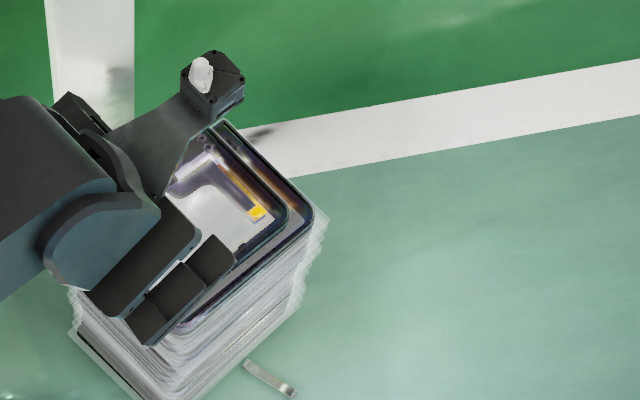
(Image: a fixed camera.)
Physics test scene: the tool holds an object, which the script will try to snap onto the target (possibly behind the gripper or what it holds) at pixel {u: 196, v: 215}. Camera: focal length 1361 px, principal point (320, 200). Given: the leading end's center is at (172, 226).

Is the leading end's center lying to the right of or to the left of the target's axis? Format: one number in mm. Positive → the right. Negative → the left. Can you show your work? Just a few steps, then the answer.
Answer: Leading end at (172, 226), target at (196, 215)
Gap along the axis ≈ 12.5 mm
Pushed straight on, it lands at (171, 235)
Its miss has a component of 23.0 px to the left
Scale that way ≈ 1.63 px/mm
Offset = 23.0 / 1.63 = 14.1 mm
=> -14.1
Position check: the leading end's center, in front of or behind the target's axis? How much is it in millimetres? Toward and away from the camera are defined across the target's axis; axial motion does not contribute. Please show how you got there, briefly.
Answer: Leading end at (172, 226), target at (196, 215)
Gap along the axis ≈ 12.5 mm
Pushed straight on, it lands at (171, 235)
Its miss has a component of 22.8 px toward the viewer
Scale that way ≈ 1.45 px/mm
Offset = 22.8 / 1.45 = 15.7 mm
=> 15.7 mm in front
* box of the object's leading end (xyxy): [32, 112, 306, 351]
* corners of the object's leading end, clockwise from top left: (32, 231), (197, 112), (306, 221), (144, 351)
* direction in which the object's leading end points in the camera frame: [-0.15, 0.47, 0.87]
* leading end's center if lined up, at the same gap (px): (197, 205)
